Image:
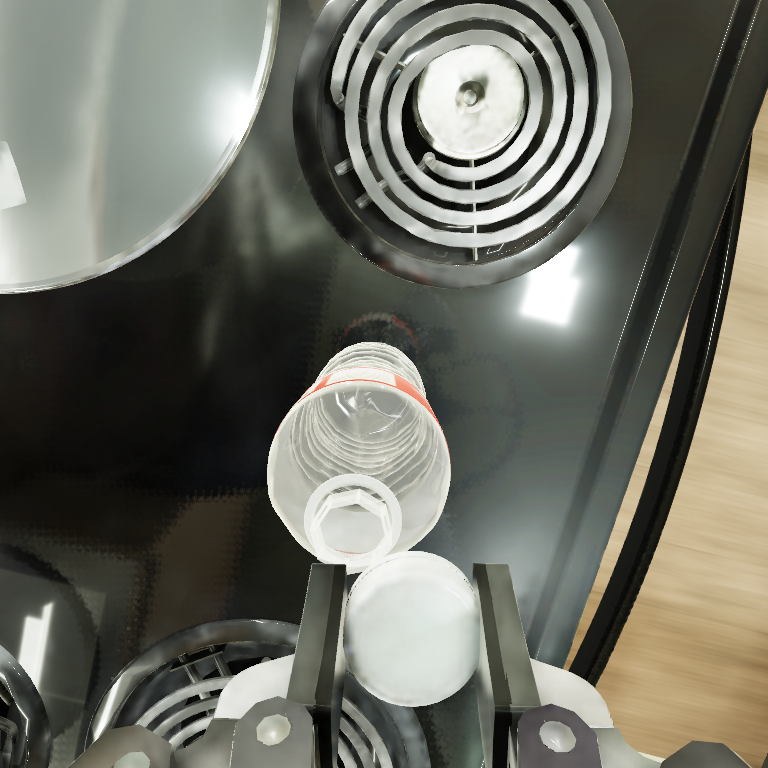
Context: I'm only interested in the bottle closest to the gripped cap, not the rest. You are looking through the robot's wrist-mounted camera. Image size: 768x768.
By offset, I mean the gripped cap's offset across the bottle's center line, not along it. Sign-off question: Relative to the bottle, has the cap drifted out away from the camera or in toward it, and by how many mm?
In toward the camera, 3.3 mm

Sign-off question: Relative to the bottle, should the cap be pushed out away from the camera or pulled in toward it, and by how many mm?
Out away from the camera, 3.3 mm

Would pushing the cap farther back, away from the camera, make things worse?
No

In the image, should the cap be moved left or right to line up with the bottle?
Left

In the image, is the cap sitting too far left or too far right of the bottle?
Right

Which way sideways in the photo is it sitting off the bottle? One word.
right

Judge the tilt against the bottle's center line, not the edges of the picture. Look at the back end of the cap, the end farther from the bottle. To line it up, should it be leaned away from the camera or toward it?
Away

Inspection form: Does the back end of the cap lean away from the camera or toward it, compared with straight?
The back end leans 8° toward the camera.
